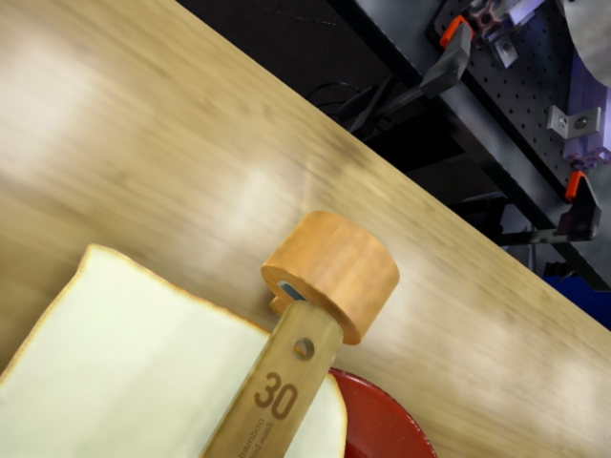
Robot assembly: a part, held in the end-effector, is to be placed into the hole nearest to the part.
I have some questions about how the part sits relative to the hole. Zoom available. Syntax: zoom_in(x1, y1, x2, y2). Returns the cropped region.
zoom_in(180, 218, 420, 458)
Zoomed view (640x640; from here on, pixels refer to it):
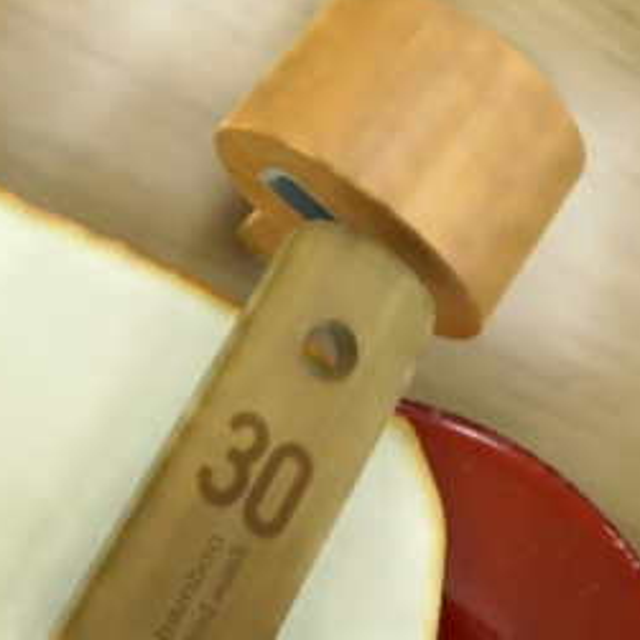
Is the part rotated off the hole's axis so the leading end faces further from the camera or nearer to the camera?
Further
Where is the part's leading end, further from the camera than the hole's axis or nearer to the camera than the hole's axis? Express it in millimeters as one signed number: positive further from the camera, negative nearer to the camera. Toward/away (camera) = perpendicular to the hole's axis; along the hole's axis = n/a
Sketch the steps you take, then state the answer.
Leading end at [378, 247], hole at [339, 236]
Gap along the axis ≈ 2.5 mm
Pushed straight in, it lands at [387, 233]
Its miss has a component of 31.6 px nearer to the camera
Scale that way ≈ 1.78 px/mm
Offset = 31.6 / 1.78 = 17.8 mm
So: -17.8
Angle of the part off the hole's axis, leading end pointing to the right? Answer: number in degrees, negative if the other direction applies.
-6
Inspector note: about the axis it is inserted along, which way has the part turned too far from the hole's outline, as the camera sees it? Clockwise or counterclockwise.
counterclockwise
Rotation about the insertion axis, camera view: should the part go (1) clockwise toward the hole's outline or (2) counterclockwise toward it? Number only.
1
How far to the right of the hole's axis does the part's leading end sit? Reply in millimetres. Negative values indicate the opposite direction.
5.6
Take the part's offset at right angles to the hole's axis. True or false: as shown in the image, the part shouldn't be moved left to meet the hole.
False
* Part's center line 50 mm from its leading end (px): [178, 591]
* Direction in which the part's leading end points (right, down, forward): [0.50, -0.72, 0.48]
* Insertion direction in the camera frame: [0.59, -0.70, 0.41]
